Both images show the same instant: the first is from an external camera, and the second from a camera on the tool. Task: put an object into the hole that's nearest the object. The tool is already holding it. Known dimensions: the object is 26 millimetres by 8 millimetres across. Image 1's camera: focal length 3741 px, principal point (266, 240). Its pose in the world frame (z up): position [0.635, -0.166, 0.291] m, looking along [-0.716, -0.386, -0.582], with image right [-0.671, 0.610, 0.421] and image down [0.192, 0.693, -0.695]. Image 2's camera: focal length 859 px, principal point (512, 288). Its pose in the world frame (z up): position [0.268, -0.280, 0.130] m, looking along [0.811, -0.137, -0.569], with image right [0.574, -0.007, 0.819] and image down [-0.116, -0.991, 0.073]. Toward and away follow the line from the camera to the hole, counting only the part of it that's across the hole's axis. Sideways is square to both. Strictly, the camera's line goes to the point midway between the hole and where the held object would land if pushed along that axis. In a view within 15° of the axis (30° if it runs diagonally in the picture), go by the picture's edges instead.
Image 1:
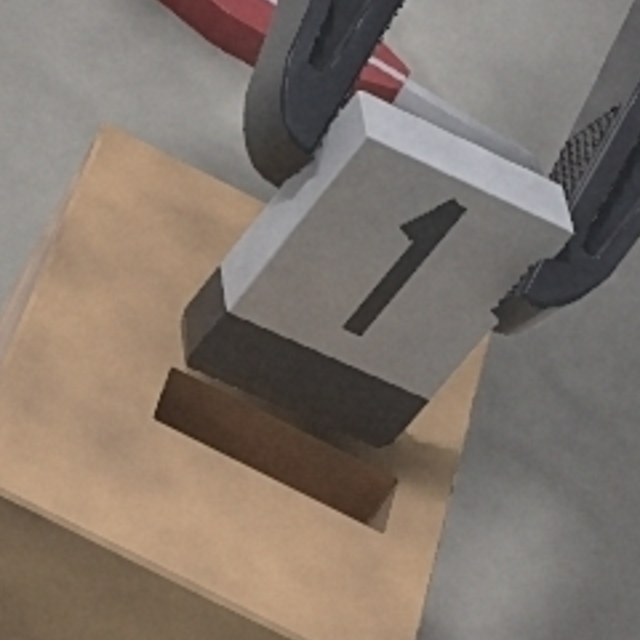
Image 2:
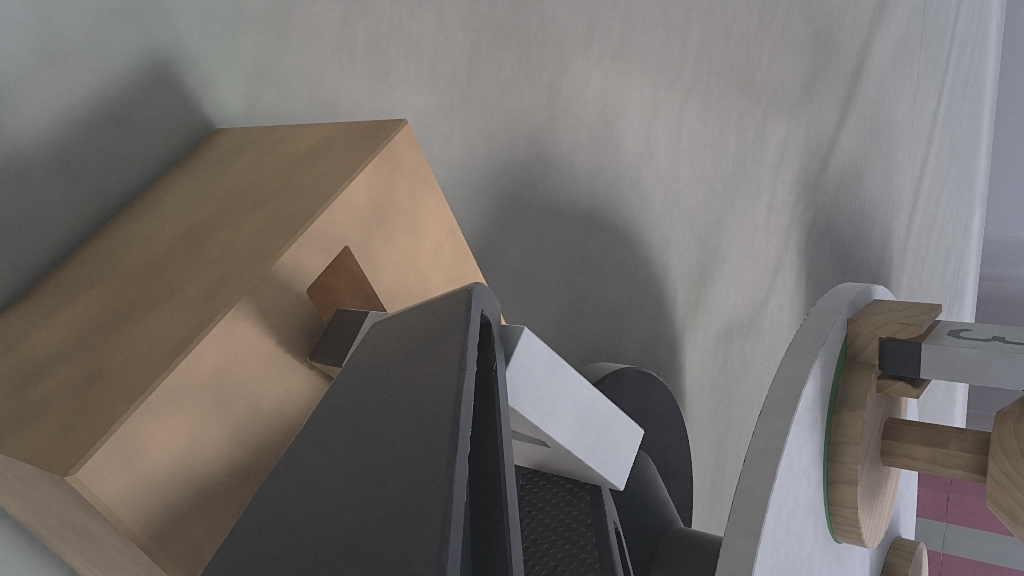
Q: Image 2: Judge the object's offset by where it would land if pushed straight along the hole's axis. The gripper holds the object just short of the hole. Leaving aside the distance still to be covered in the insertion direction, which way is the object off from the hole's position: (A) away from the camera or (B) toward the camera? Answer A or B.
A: B

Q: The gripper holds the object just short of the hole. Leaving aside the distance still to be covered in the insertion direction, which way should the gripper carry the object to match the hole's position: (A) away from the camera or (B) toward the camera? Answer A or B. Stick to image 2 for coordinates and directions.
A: A

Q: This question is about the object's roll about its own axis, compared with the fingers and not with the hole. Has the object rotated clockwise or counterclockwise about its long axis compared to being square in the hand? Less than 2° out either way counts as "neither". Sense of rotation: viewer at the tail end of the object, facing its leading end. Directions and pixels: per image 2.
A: counterclockwise

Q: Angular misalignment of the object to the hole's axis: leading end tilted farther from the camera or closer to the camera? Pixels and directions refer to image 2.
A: farther

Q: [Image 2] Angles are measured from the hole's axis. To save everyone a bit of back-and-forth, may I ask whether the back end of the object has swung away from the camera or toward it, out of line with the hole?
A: Toward

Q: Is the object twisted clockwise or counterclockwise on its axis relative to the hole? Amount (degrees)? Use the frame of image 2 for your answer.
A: counterclockwise, 17°
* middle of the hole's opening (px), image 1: (277, 449)
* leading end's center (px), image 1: (279, 388)
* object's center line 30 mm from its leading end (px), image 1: (440, 194)
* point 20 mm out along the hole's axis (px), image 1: (359, 320)
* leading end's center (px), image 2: (382, 378)
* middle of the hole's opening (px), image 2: (371, 339)
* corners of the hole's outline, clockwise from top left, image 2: (347, 243), (427, 379), (394, 426), (305, 290)
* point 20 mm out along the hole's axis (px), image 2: (484, 355)
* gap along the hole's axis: 3.9 mm
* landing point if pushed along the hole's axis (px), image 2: (361, 374)
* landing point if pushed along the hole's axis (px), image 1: (264, 413)

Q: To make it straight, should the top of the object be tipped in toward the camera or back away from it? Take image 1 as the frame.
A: It should be tipped 7 degrees in toward the camera.

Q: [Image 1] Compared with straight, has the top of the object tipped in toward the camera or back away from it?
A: It has tipped 7 degrees back away from the camera.
